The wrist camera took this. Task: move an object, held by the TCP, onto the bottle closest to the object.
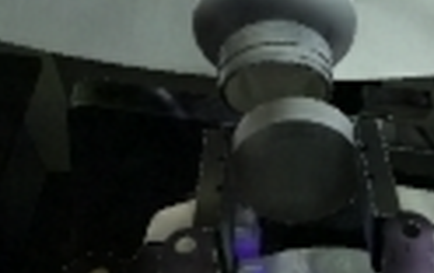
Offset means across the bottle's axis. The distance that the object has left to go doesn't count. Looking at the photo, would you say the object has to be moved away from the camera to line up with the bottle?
No
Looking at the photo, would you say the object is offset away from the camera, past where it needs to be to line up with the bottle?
Yes
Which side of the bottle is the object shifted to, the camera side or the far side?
The far side, 13 mm.
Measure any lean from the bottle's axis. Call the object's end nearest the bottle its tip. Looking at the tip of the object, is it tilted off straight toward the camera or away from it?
Away
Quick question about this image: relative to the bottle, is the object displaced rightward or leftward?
It's displaced rightward.
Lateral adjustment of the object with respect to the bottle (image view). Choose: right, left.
Left
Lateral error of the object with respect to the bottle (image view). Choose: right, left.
Right
